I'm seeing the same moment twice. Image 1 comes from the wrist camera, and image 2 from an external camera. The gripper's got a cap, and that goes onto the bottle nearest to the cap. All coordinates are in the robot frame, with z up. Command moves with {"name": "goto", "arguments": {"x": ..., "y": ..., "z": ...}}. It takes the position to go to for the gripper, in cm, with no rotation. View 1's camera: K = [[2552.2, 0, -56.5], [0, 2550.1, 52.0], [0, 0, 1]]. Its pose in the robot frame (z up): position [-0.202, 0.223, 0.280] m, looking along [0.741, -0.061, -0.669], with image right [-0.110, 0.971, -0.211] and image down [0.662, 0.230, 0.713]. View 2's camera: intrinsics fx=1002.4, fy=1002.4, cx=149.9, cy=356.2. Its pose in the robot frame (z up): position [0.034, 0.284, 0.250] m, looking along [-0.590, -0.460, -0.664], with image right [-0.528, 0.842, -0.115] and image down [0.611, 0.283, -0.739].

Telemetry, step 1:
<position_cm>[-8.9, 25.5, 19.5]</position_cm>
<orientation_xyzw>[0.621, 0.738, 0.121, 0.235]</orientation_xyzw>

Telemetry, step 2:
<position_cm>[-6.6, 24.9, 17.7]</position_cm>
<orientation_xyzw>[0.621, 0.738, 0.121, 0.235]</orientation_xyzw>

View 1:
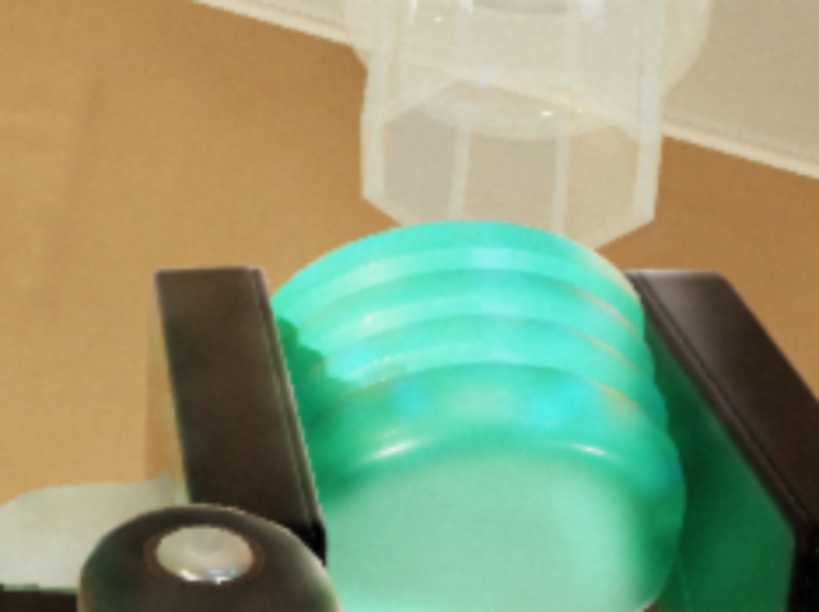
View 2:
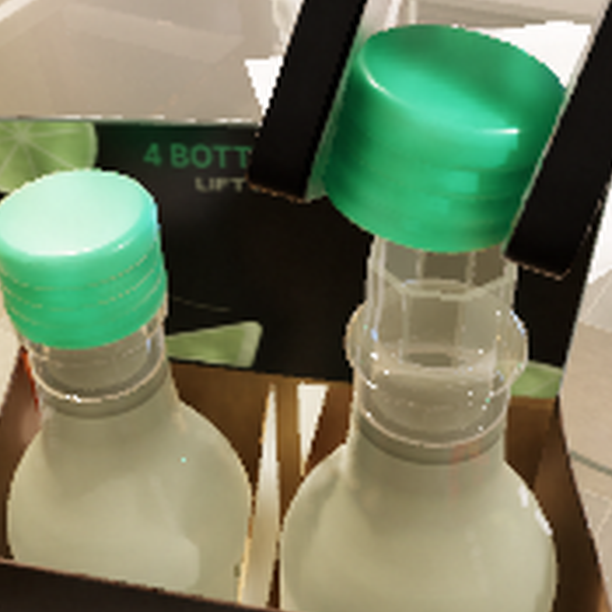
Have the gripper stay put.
{"name": "goto", "arguments": {"x": -6.6, "y": 24.9, "z": 17.7}}

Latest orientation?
[0.621, 0.738, 0.121, 0.235]

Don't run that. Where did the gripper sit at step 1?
[-8.9, 25.5, 19.5]

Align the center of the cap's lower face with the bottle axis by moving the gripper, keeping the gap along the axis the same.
{"name": "goto", "arguments": {"x": -7.1, "y": 25.1, "z": 17.7}}
